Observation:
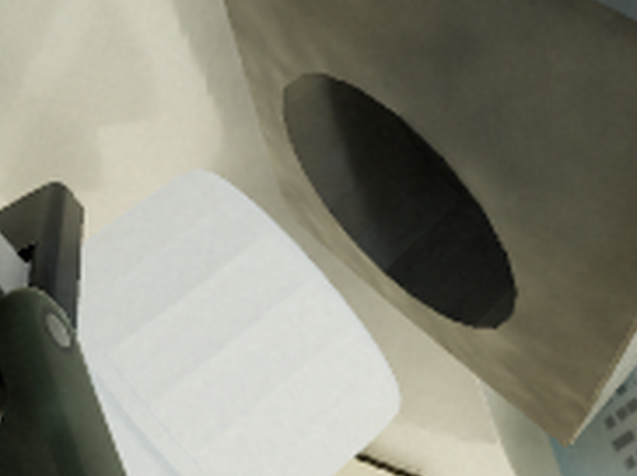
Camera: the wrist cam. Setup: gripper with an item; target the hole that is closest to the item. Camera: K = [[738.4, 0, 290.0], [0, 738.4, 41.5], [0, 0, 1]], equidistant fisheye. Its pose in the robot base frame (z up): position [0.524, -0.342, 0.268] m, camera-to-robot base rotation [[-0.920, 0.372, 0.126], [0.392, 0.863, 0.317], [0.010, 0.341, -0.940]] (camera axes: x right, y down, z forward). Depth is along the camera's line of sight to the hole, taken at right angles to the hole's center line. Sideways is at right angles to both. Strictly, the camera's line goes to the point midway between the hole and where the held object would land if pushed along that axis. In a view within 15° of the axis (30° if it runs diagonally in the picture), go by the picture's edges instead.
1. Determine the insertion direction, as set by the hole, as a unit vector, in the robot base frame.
[-0.84, -0.04, -0.54]

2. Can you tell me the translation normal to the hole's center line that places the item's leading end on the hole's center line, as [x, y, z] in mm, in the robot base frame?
[-1.9, -3.0, 3.2]

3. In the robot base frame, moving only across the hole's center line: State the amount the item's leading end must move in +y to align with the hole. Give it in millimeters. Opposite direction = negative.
-3
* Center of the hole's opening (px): [389, 208]
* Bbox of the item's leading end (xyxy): [194, 165, 405, 408]
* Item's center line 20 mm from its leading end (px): [206, 361]
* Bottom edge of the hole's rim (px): [495, 328]
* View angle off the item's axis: 79°
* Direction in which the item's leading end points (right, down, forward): [0.75, -0.53, 0.38]
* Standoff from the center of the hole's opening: 23 mm
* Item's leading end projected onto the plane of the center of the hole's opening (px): [383, 215]
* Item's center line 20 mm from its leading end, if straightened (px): [207, 361]
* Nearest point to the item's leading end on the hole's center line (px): [296, 287]
